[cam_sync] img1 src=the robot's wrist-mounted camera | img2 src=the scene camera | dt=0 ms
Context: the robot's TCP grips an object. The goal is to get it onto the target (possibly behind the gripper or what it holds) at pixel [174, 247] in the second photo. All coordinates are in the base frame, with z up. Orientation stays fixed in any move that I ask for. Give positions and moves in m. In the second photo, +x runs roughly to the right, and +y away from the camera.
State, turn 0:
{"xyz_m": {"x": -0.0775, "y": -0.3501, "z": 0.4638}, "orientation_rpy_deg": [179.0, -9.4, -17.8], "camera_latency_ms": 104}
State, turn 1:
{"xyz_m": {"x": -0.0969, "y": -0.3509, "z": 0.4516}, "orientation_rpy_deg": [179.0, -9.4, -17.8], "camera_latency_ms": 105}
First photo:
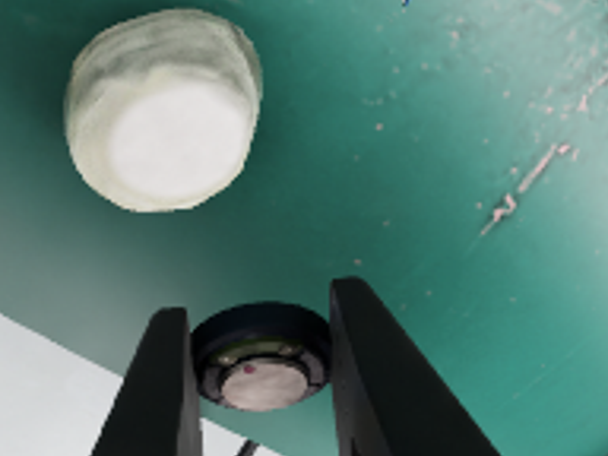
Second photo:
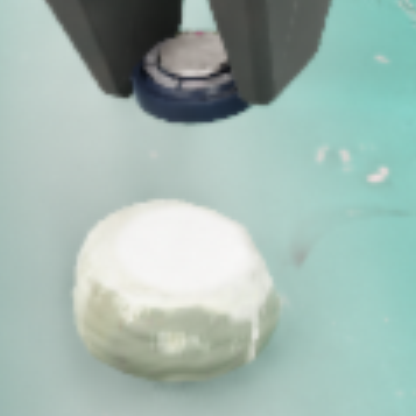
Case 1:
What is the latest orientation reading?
[179.0, -9.4, -17.8]
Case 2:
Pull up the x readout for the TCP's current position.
-0.0969 m
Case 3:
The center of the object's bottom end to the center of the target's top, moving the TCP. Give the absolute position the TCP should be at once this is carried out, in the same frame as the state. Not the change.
{"x": -0.0992, "y": -0.3457, "z": 0.4222}
